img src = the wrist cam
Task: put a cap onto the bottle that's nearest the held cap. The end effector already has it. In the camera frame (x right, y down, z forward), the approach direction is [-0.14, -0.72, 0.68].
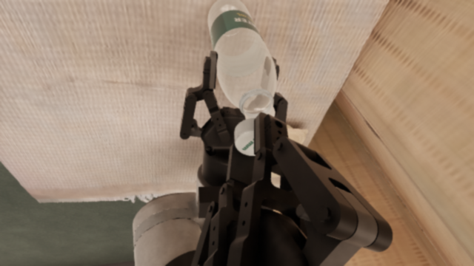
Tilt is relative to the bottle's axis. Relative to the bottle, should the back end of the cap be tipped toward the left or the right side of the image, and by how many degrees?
Toward the right side, 8 degrees
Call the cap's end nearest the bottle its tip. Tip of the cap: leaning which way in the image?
Right
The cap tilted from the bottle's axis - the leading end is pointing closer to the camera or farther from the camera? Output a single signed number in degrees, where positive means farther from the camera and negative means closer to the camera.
+3
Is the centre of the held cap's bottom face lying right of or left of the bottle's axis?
left
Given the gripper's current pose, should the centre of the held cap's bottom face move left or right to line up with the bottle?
right
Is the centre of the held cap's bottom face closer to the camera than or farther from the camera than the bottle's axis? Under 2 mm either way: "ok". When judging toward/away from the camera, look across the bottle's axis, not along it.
closer
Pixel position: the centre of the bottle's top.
(260, 115)
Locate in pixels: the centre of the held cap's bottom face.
(253, 131)
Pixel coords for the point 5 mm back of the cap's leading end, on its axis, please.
(253, 136)
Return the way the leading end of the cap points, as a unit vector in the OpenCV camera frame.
[0.01, -0.72, 0.70]
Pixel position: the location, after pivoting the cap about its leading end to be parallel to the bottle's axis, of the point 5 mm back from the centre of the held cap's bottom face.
(254, 136)
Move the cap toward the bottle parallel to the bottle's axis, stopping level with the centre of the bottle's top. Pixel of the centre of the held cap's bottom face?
(249, 116)
